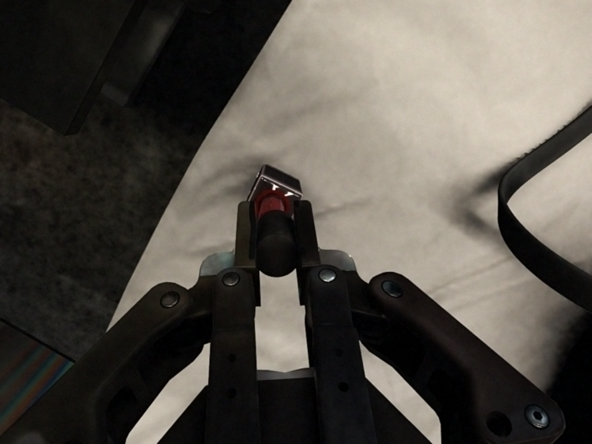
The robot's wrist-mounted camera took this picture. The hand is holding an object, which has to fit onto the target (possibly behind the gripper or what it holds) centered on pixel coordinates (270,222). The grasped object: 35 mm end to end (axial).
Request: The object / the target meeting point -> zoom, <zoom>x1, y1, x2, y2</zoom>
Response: <zoom>230, 180, 330, 280</zoom>
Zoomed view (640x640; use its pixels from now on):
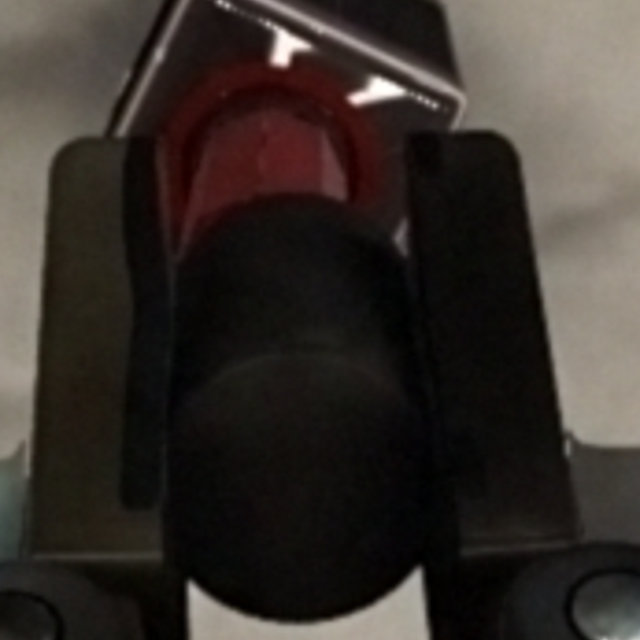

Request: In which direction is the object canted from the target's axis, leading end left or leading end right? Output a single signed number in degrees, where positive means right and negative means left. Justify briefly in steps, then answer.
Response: Leading end at [294, 309]
30 mm back along its center line: [298, 459]
If it were straight, that would be at [293, 464]
The difference has a component of 4.3 px right
At about 17.36 px/mm, that's 4.3 / 17.36 = 0.2 mm
Its rear end leans asin(0.2 / 30) = 0° that way
Answer: 0

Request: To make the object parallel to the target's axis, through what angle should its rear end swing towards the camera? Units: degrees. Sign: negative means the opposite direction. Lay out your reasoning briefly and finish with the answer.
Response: If it were straight, the object would be seen about 17° from end-on
It's seen about 17° from end-on
Its rear end leans 17 - 17 = 0°
Answer: 0

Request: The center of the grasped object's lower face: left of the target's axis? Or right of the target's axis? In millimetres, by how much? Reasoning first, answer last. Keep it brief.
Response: Leading end at [294, 309], target at [260, 275]
Gap along the axis ≈ 14.8 mm
Pushed straight on, it lands at [295, 249]
Its miss has a component of 34.3 px right
Scale that way ≈ 13.53 px/mm
Offset = 34.3 / 13.53 = 2.5 mm
Answer: 2.5 mm right

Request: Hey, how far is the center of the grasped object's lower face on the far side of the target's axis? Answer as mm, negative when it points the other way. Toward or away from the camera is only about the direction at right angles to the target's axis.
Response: -2.1

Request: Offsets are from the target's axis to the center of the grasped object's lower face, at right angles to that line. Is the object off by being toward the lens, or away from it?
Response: Toward the lens, 2.1 mm.
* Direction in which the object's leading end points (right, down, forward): [-0.05, -0.27, 0.96]
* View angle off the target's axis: 17 degrees
